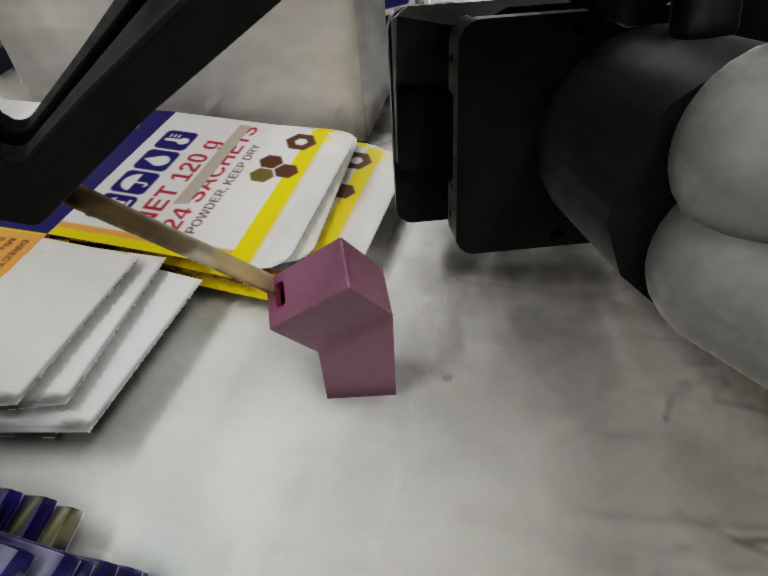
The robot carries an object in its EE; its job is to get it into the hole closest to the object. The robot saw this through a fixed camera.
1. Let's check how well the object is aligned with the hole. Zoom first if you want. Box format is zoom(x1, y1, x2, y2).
zoom(190, 230, 320, 360)
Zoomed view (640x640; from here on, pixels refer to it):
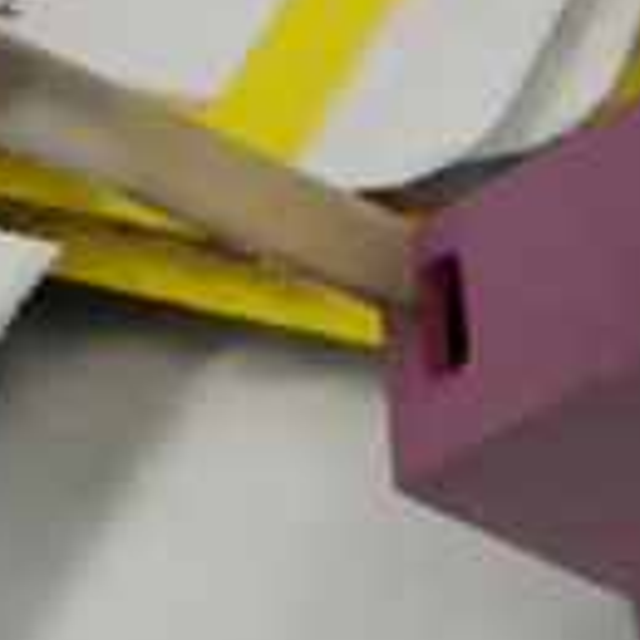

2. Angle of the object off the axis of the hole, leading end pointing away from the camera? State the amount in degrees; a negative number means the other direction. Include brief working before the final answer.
If it were straight, the object would be seen about 51° from end-on
It's seen about 57° from end-on
Its rear end leans 57 - 51 = 6° farther from the camera, so its leading end points closer to the camera
Answer: -6

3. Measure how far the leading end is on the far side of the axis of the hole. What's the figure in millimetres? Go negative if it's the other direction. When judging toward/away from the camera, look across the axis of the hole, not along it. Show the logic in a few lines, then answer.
Leading end at [403, 269], hole at [442, 316]
Gap along the axis ≈ 0.7 mm
Pushed straight in, it lands at [412, 274]
Its miss has a component of 47.3 px farther from the camera
Scale that way ≈ 11.9 px/mm
Offset = 47.3 / 11.9 = 4.0 mm
Answer: +4.0

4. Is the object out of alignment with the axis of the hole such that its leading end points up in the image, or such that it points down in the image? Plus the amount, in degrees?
4° up

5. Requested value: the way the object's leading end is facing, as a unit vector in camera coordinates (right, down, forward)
[0.63, 0.35, 0.69]
